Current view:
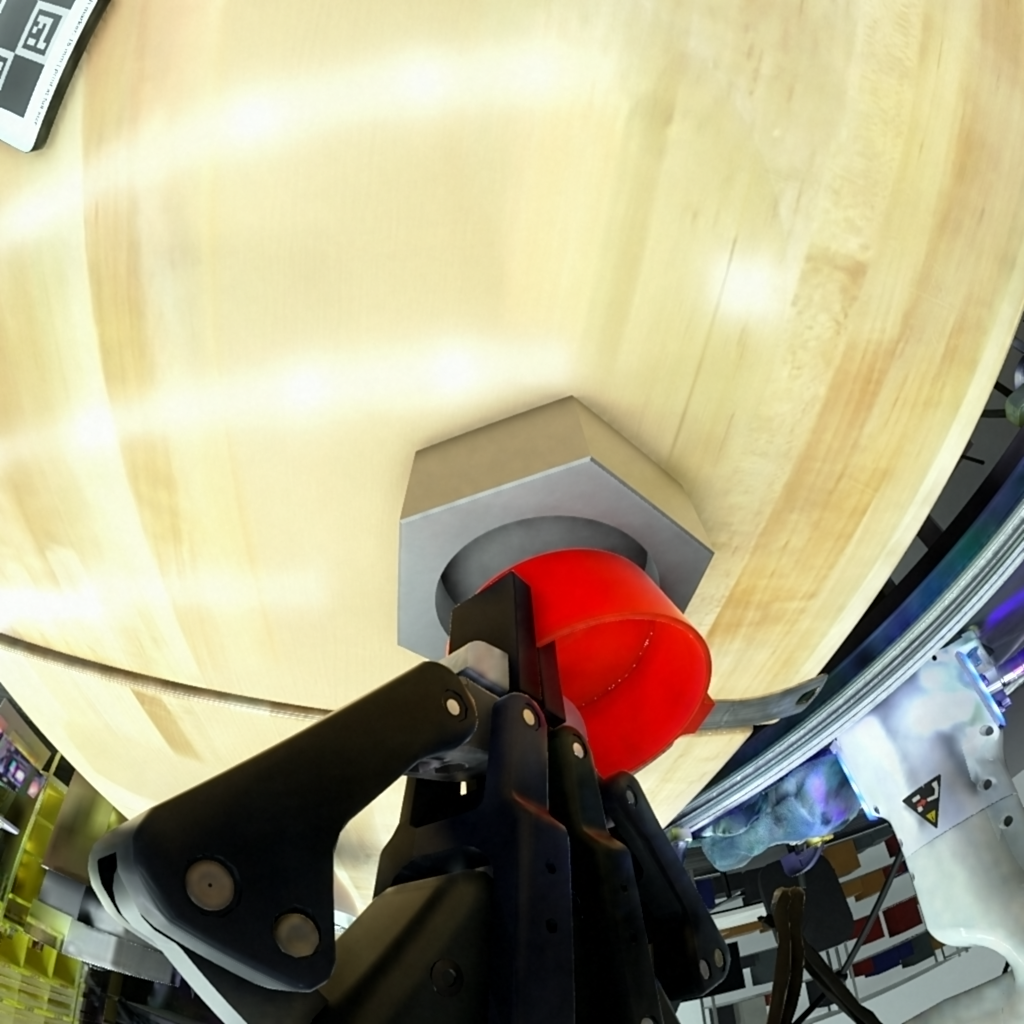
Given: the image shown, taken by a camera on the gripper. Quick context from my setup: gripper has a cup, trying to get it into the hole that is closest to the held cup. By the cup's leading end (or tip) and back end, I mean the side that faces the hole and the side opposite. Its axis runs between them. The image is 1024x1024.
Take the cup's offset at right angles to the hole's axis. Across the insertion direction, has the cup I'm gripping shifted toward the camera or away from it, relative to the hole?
It has shifted away from the camera.
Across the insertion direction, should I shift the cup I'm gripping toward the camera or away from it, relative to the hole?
I should shift it toward the camera.
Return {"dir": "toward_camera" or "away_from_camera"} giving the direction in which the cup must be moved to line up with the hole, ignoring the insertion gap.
{"dir": "toward_camera"}
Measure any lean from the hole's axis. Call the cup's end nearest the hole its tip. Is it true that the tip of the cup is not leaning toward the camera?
Yes
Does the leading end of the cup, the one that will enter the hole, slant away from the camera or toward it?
away
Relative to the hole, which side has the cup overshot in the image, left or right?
Right
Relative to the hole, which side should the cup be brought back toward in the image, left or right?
Left
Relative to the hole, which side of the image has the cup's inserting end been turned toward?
Left
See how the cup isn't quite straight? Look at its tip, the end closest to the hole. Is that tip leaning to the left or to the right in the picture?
Left
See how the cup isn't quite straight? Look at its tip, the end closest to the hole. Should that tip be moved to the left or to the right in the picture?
Right
